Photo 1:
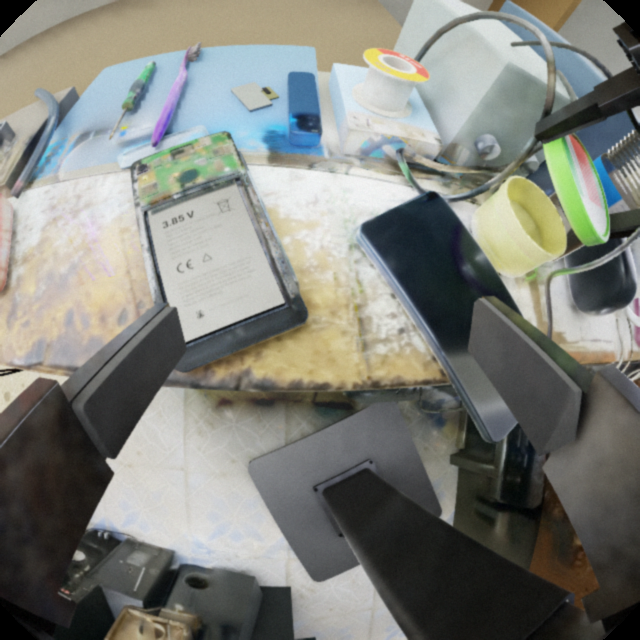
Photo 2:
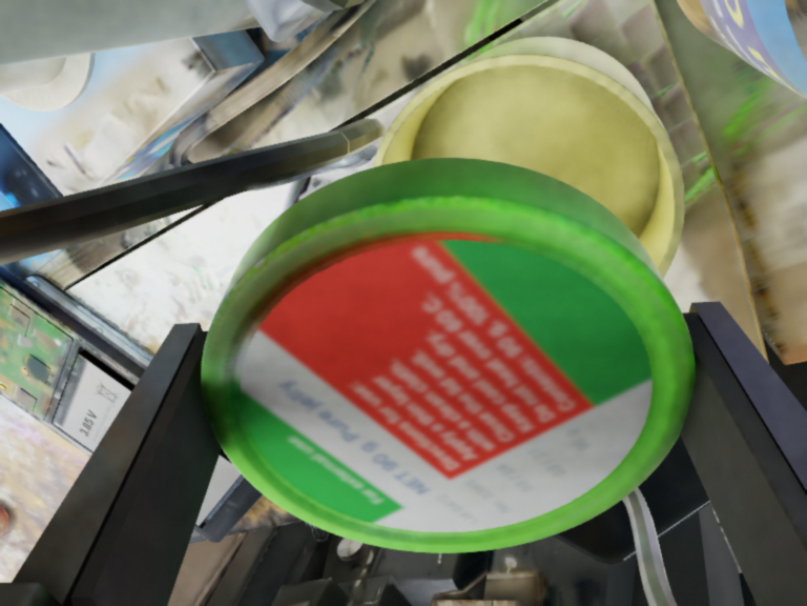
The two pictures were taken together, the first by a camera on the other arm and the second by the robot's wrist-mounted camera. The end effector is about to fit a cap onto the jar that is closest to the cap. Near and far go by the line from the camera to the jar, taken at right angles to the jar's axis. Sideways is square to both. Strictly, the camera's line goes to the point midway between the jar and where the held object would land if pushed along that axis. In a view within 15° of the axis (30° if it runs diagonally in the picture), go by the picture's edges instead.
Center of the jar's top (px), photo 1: (539, 213)
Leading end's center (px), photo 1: (573, 187)
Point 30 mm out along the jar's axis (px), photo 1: (568, 192)
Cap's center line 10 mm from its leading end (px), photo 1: (587, 182)
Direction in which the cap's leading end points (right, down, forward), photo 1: [-0.32, 0.01, 0.95]
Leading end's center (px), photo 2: (441, 366)
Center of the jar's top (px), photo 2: (513, 222)
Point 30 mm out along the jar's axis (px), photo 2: (490, 287)
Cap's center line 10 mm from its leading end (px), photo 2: (442, 411)
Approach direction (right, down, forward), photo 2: [0.29, -0.48, 0.83]
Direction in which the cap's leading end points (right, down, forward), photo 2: [0.03, -0.58, 0.81]
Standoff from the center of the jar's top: 3.97 cm
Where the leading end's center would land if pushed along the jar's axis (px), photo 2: (482, 263)
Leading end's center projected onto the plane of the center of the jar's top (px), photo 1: (532, 217)
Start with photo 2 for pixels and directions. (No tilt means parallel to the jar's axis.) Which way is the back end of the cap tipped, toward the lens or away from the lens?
Away from the lens
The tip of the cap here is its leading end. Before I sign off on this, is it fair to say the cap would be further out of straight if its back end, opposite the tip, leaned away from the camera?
Yes
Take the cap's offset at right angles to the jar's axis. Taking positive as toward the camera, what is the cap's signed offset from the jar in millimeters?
-11.5 mm
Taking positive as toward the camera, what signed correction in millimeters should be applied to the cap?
+11.5 mm
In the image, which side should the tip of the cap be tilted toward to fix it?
Right
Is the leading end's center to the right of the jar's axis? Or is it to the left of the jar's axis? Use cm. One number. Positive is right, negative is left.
-0.30
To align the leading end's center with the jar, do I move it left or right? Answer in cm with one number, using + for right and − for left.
0.30
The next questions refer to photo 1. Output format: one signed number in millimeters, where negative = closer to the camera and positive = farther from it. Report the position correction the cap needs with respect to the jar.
11.9
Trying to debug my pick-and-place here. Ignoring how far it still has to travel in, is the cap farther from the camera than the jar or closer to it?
Closer
